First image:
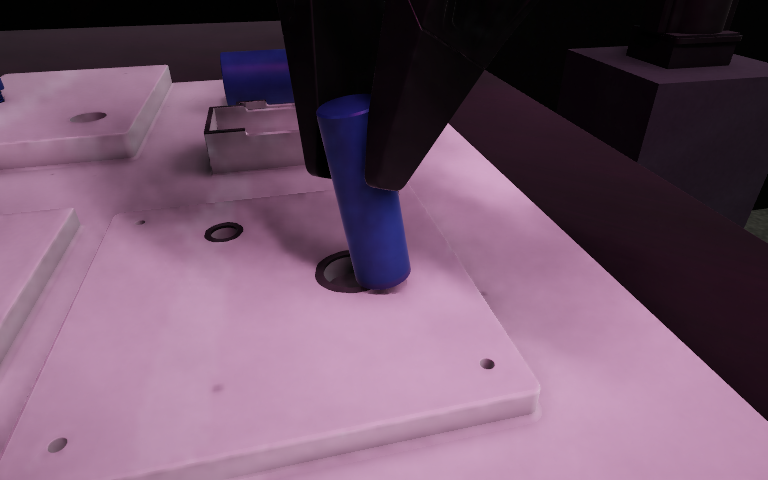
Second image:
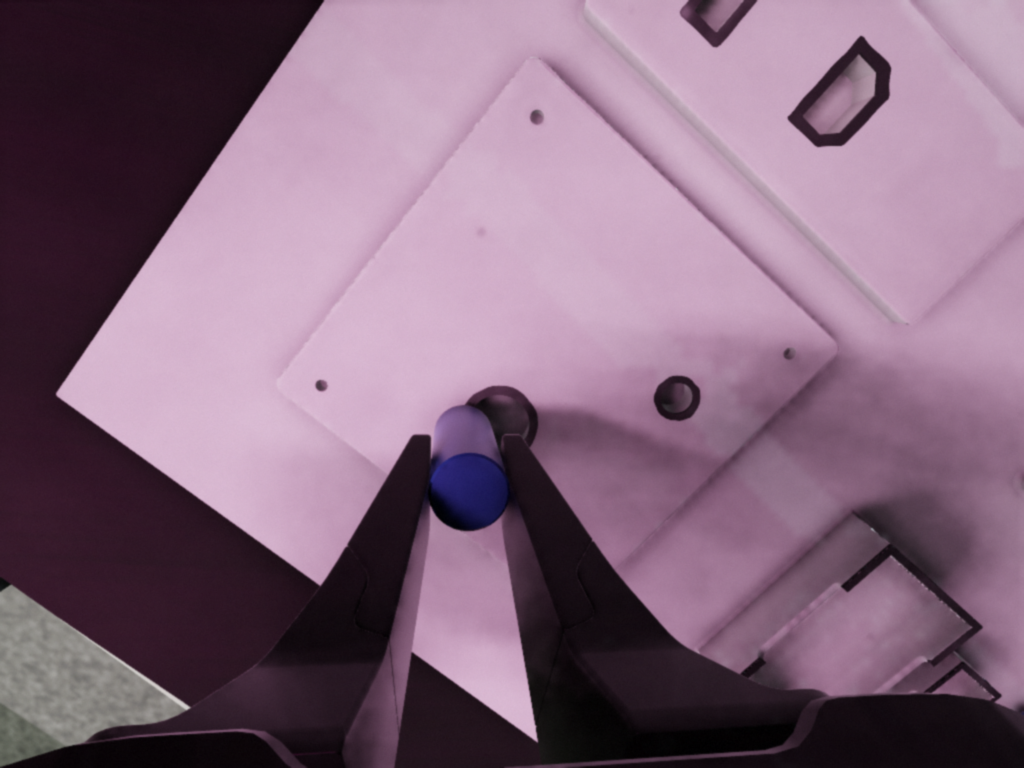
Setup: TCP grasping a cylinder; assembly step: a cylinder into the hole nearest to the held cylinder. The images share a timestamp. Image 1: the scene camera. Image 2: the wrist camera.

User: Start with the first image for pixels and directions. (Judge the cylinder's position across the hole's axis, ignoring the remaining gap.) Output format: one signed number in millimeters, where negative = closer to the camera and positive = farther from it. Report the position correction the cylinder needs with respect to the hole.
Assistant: 4.6
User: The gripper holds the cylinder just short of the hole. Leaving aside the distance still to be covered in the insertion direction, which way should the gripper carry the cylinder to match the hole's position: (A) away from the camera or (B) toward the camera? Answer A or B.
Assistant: A
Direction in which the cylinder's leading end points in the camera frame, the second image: [-0.10, -0.15, 0.98]
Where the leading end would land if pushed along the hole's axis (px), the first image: (383, 278)
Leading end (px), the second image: (463, 433)
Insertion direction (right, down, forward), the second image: [0.01, -0.25, 0.97]
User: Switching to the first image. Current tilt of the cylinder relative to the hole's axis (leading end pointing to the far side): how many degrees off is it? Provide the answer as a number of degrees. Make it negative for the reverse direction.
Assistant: 0
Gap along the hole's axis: 1.6 mm
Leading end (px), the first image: (383, 273)
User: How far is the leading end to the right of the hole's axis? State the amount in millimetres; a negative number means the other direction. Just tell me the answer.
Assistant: 9.0
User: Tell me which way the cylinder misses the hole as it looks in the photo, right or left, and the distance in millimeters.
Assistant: Right, 9.0 millimeters
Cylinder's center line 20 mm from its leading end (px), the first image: (370, 213)
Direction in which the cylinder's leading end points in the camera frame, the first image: [0.16, 0.83, 0.53]
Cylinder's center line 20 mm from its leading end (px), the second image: (465, 452)
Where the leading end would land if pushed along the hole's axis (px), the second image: (463, 431)
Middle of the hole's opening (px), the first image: (352, 270)
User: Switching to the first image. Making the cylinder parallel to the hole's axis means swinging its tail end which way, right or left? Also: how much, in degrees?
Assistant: Right, 9°
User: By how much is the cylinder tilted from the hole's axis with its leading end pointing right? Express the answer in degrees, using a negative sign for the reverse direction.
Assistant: 9
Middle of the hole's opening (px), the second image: (498, 424)
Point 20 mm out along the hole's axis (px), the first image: (349, 210)
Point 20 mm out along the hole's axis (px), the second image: (495, 450)
